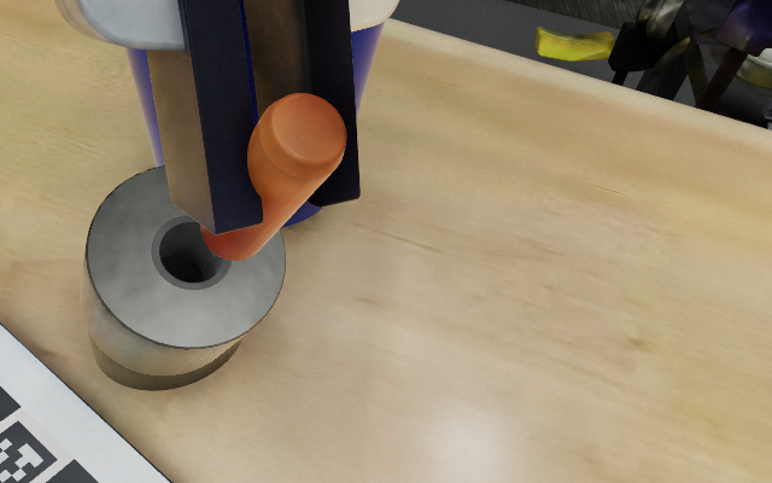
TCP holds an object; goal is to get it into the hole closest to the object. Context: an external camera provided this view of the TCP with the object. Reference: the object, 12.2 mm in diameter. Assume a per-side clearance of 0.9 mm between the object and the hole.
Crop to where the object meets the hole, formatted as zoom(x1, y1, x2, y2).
zoom(100, 110, 360, 370)
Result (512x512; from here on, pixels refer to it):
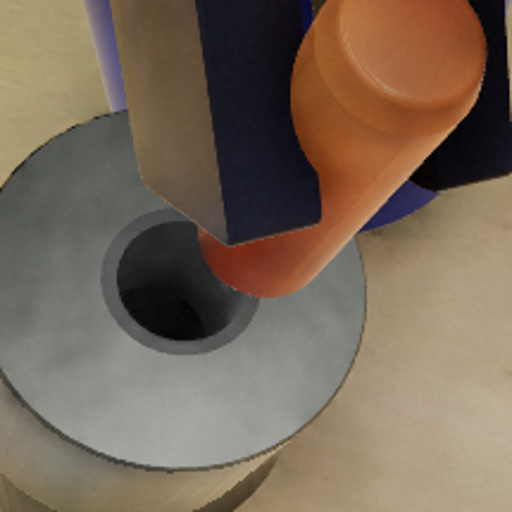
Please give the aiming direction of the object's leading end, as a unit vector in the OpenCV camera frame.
[-0.44, 0.31, 0.84]
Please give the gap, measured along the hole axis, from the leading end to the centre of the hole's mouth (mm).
25.7
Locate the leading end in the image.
[262, 238]
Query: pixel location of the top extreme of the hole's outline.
[189, 221]
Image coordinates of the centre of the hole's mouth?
[183, 280]
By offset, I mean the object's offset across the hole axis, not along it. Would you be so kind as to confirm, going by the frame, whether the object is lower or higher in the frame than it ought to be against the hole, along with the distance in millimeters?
Lower, 3.7 mm
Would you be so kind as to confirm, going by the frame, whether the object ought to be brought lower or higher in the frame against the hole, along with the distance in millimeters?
Higher, 3.7 mm
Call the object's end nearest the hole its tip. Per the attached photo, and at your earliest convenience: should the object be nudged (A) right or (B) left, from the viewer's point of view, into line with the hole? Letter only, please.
B
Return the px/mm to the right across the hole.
9.2
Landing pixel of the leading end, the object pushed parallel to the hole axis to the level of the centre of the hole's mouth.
[208, 315]
